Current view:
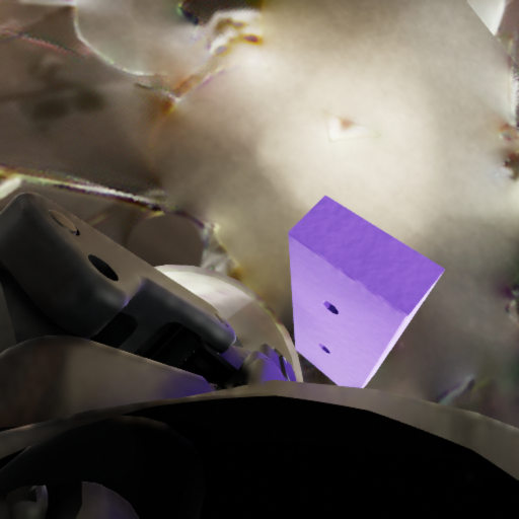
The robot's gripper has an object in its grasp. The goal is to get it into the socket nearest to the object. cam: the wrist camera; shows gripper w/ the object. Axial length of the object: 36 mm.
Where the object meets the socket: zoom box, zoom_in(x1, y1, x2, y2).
zoom_in(240, 280, 350, 390)
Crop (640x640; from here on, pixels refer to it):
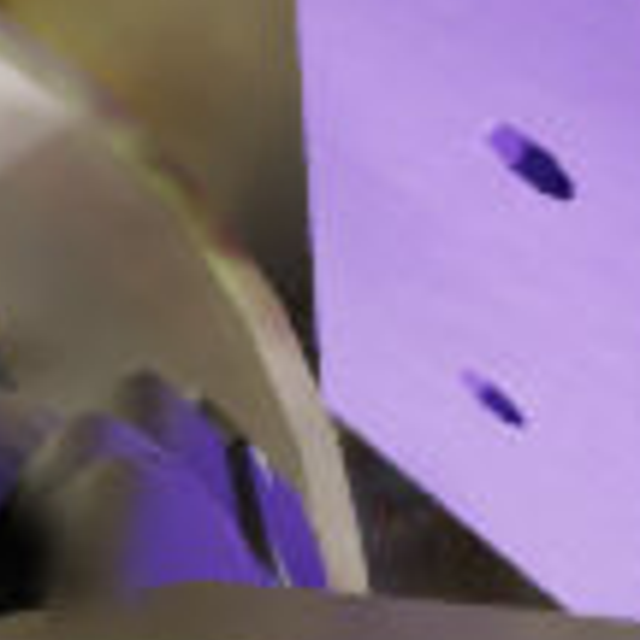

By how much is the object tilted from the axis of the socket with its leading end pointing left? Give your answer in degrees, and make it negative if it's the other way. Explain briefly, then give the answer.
Leading end at (226, 416)
10 mm back along its center line: (120, 530)
If it were straight, that would be at (122, 531)
The difference has a component of 3.1 px left
At about 15.83 px/mm, that's 3.1 / 15.83 = 0.2 mm
Its rear end leans asin(0.2 / 10) = 1° that way, so its leading end points right
Final answer: -1

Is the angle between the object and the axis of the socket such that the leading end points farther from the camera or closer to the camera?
closer

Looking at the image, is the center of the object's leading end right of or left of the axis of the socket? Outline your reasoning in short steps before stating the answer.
Leading end at (226, 416), socket at (529, 161)
Gap along the axis ≈ 26.5 mm
Pushed straight in, it lands at (481, 132)
Its miss has a component of 55.0 px left
Scale that way ≈ 14.94 px/mm
Offset = 55.0 / 14.94 = 3.7 mm
Final answer: left

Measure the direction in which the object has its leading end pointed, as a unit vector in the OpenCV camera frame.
[0.69, -0.70, 0.16]
